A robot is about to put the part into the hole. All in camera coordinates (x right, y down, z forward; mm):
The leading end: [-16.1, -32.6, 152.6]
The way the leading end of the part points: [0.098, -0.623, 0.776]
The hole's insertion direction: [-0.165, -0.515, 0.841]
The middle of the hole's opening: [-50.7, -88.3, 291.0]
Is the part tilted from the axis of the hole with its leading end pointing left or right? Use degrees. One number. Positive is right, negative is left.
15
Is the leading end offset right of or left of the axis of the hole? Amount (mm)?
10.0 mm right
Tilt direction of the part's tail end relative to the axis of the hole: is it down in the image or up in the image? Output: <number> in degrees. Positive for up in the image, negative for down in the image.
-7
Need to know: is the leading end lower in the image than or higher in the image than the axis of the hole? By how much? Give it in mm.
24.8 mm higher
